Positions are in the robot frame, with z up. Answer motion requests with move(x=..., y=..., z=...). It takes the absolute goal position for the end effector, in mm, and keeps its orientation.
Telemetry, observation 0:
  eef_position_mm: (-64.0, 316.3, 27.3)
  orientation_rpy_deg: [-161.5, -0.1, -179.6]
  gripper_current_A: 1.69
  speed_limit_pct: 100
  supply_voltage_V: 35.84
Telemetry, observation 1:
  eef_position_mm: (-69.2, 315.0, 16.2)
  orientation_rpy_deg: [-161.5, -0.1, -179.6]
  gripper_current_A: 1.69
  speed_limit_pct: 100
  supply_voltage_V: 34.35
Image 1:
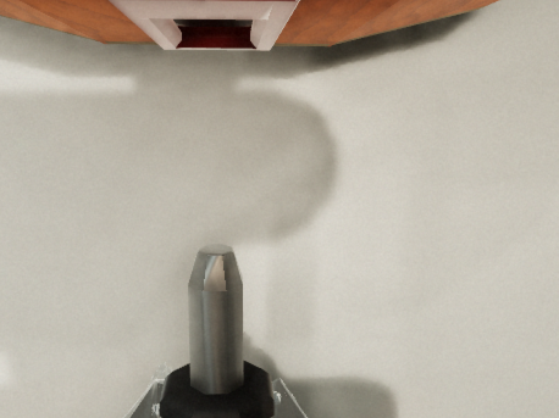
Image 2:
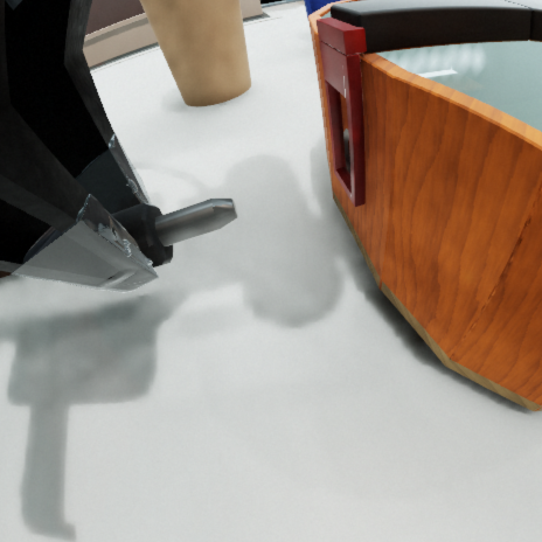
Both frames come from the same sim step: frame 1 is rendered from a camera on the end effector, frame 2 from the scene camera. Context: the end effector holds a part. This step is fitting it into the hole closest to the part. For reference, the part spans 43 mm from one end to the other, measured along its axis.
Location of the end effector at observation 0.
(-64.0, 316.3, 27.3)
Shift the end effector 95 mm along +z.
move(x=-69.2, y=315.0, z=111.2)
